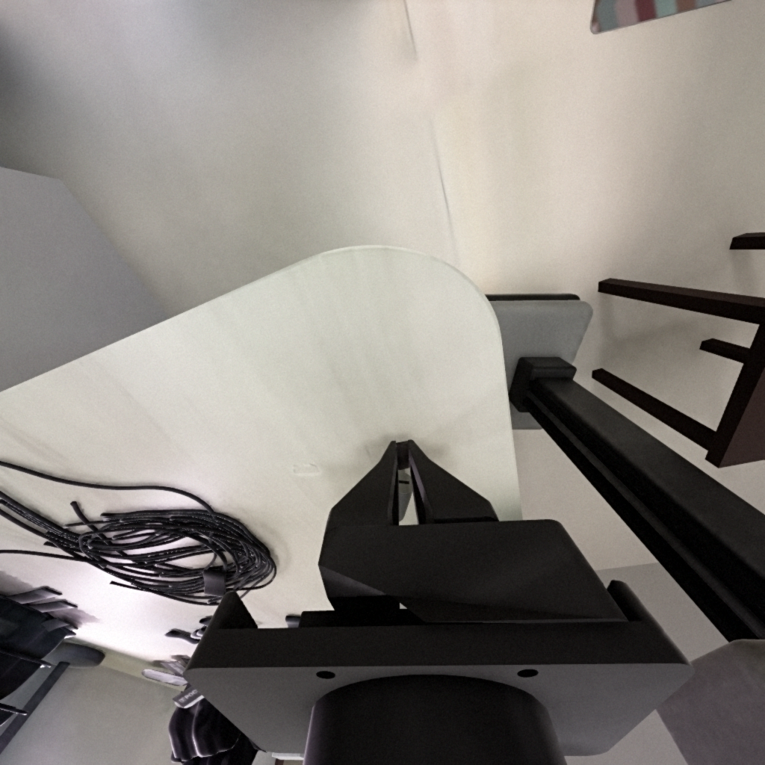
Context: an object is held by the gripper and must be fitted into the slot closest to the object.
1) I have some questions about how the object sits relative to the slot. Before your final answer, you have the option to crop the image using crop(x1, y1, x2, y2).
crop(350, 410, 450, 510)
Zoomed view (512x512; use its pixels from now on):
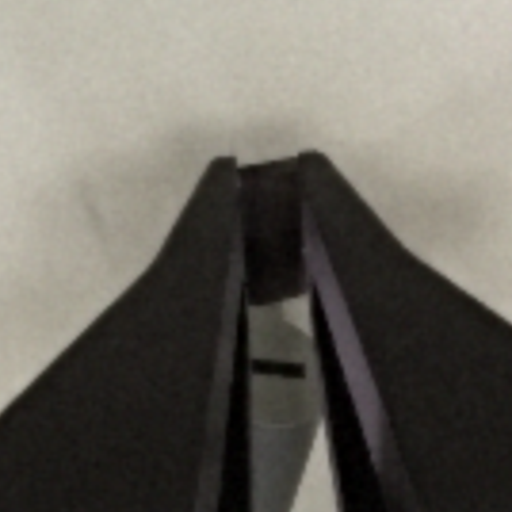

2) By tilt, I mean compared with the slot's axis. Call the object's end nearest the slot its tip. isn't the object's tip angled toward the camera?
yes

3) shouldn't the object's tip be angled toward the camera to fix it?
no

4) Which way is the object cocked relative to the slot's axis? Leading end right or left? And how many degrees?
17 degrees right

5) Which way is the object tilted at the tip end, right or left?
Right

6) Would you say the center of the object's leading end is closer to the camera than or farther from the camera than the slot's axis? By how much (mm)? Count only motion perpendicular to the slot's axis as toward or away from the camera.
2.9 mm closer

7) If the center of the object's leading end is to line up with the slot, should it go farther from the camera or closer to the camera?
farther

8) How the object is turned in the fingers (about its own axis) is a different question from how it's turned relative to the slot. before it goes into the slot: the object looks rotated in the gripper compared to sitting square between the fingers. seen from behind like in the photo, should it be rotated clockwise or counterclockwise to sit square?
clockwise

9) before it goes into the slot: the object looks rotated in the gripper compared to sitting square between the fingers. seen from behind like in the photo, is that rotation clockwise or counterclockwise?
counterclockwise
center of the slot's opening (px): [269, 367]
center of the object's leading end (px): [277, 298]
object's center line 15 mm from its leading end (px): [268, 200]
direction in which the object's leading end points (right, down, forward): [0.11, 0.93, 0.35]

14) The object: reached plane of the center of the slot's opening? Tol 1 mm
no
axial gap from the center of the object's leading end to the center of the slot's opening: 16.0 mm
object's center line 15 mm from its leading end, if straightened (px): [301, 214]
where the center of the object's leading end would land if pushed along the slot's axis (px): [254, 381]
